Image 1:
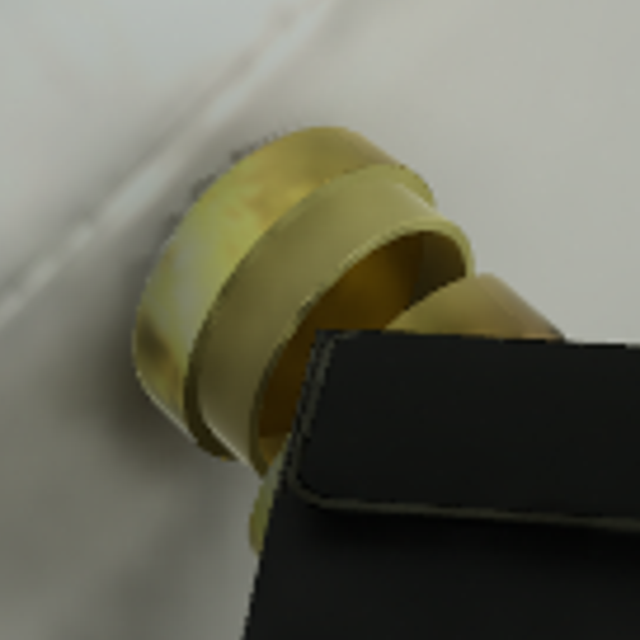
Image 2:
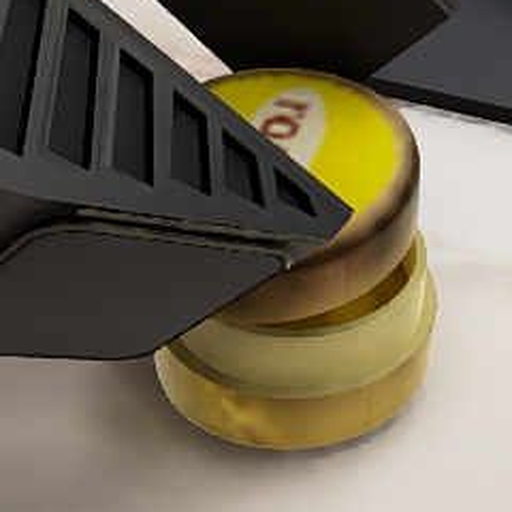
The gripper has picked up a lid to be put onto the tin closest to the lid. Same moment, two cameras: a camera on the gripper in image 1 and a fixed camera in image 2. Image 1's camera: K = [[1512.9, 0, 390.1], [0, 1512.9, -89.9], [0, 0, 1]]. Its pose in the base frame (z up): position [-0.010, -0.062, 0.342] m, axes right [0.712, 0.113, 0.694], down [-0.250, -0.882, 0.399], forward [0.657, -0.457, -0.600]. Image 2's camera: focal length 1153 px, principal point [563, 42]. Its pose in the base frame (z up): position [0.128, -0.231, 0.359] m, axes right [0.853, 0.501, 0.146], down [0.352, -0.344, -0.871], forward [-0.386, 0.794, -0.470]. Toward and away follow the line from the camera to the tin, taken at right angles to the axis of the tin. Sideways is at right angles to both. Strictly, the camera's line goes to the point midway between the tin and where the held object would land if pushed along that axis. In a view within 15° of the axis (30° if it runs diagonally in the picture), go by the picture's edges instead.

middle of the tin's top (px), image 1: [368, 355]
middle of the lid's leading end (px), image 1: [387, 418]
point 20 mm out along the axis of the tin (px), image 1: [544, 502]
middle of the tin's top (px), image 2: [301, 248]
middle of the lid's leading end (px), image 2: [274, 210]
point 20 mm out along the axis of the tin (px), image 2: [309, 89]
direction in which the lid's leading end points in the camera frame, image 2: [-0.09, 0.81, 0.58]
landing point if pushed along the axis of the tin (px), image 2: [272, 248]
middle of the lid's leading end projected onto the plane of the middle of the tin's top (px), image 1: [346, 383]

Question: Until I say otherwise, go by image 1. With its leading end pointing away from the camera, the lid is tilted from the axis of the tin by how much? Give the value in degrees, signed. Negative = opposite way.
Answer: -7

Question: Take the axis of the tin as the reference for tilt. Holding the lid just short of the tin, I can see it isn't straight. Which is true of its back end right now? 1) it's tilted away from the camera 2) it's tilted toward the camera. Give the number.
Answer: 1

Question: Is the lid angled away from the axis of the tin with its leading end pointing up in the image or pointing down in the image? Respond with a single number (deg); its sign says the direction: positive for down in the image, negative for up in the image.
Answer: -4

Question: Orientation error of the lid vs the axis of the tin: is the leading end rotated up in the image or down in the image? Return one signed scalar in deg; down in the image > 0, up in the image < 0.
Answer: -4
